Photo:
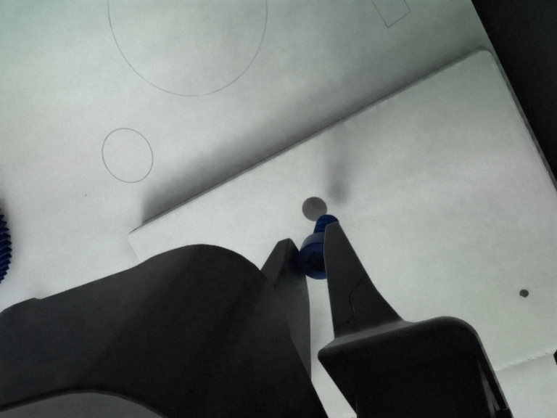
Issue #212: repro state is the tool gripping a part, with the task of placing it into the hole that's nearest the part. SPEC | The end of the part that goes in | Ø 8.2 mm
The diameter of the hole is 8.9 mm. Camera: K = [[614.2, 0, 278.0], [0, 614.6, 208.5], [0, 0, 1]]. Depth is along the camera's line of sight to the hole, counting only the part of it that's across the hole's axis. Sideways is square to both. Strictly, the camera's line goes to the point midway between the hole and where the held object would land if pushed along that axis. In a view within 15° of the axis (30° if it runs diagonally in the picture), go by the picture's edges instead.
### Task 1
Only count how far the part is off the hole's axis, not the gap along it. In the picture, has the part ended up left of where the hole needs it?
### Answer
No
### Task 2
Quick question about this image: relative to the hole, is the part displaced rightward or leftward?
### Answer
It's displaced rightward.
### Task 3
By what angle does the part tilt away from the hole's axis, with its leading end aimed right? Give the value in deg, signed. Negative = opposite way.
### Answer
-5.0
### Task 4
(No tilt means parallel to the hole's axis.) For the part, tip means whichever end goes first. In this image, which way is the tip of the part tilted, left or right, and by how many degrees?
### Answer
Left, 5.0 degrees
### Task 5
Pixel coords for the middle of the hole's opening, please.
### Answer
(314, 209)
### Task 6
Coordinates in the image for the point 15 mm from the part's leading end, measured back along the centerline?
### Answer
(322, 242)
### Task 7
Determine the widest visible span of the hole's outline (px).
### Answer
25 px
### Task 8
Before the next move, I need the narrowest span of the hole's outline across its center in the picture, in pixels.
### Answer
23 px
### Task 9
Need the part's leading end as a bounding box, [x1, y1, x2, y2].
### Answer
[316, 213, 339, 235]
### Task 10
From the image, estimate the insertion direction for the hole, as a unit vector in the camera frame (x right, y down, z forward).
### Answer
[0.24, -0.29, 0.93]
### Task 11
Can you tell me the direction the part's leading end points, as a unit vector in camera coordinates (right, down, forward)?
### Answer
[0.18, -0.36, 0.91]
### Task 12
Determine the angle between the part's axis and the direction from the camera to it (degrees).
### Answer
23.8°
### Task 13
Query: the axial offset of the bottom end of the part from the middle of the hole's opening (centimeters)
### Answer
0.83 cm
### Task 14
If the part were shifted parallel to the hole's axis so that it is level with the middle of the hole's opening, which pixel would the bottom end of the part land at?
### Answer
(331, 217)
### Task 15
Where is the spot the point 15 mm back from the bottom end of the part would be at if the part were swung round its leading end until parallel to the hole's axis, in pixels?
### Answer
(320, 239)
